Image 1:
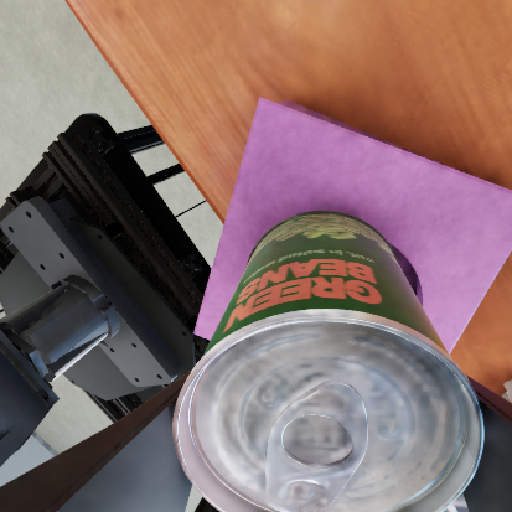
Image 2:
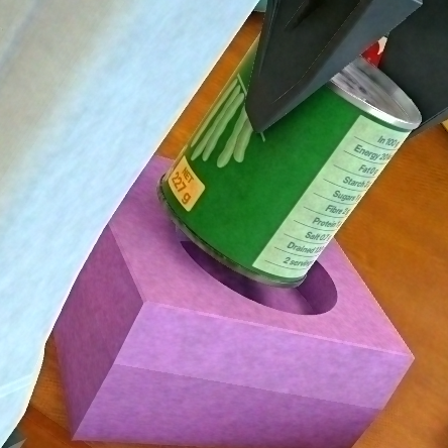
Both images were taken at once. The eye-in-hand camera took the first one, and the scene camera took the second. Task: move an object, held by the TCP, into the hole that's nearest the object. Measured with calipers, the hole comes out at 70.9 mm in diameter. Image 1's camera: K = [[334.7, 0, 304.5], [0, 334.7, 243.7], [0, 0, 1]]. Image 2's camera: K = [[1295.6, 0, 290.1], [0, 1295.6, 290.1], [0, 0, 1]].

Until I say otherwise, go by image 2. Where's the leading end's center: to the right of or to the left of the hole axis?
Left
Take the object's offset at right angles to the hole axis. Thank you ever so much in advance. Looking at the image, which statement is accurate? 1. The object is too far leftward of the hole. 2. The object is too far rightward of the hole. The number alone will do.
1
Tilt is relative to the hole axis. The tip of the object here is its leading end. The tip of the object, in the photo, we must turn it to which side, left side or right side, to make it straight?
right
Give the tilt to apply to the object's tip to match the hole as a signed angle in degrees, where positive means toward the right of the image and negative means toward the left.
+7.0°
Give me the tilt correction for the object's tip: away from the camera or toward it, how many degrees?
Away from the camera, 3.1°
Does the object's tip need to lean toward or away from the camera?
It needs to lean away from the camera.
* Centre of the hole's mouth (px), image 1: (343, 303)
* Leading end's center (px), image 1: (322, 284)
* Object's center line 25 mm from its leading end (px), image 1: (322, 315)
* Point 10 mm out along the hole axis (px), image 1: (342, 313)
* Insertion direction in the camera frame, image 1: [0.15, -0.28, 0.95]
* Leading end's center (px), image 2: (231, 231)
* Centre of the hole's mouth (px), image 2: (257, 259)
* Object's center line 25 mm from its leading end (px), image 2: (266, 181)
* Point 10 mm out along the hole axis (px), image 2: (268, 239)
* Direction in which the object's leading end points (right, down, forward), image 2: [-0.56, 0.75, 0.36]
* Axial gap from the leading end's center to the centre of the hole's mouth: 5.8 mm
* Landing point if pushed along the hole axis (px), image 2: (224, 243)
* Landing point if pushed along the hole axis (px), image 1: (323, 279)
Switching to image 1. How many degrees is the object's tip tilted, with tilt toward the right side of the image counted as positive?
-7.1°
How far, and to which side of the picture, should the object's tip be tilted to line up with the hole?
7.1° to the right
